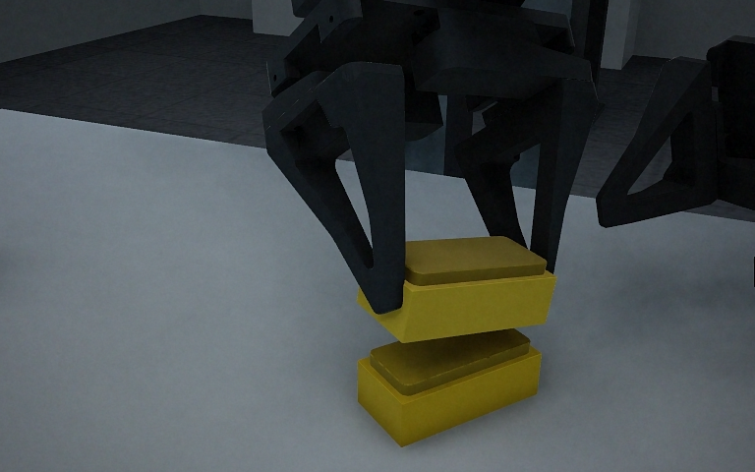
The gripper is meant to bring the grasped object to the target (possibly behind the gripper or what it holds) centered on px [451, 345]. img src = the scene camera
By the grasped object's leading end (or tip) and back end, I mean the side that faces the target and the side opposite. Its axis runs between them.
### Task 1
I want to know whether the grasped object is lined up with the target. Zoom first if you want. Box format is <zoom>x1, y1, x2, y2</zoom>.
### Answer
<zoom>310, 170, 590, 450</zoom>
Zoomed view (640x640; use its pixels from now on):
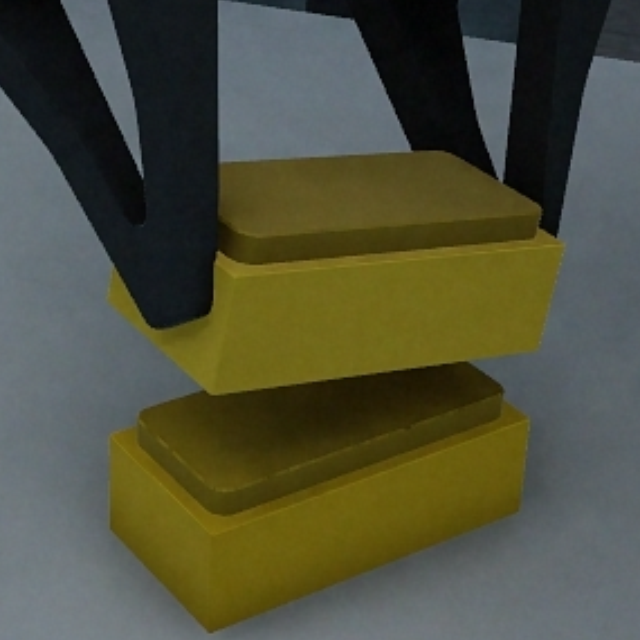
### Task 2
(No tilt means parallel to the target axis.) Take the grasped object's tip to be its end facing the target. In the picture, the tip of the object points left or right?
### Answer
left
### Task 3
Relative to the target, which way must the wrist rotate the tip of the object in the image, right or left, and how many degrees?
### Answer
Right, 8 degrees
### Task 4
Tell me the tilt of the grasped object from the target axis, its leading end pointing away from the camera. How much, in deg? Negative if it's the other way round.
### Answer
-6
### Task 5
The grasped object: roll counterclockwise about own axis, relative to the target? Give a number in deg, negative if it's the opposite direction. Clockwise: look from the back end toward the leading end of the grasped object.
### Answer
-1
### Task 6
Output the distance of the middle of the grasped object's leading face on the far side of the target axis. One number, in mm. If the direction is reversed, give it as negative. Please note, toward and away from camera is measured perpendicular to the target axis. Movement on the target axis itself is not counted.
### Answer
-3.7
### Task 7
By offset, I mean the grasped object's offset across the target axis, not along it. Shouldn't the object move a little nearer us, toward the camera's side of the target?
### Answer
No
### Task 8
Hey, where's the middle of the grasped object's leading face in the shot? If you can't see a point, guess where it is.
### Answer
(325, 326)
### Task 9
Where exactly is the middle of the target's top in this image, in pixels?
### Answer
(323, 401)
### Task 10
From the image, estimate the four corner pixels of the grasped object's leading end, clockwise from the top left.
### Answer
(105, 301), (419, 269), (539, 351), (211, 396)
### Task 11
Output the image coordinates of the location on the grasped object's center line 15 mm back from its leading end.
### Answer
(343, 240)
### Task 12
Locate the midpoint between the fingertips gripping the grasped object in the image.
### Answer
(359, 305)
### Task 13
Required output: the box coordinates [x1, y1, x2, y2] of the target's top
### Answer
[127, 320, 515, 496]
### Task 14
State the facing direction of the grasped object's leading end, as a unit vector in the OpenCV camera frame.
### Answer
[-0.16, 0.93, 0.34]
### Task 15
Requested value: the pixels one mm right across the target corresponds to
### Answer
6.1
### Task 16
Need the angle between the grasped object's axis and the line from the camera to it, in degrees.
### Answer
66
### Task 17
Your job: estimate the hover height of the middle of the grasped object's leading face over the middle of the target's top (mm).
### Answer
16.3
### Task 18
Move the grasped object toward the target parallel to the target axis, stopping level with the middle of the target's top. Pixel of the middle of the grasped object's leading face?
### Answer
(320, 413)
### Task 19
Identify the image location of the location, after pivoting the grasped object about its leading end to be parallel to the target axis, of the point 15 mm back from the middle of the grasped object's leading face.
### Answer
(330, 243)
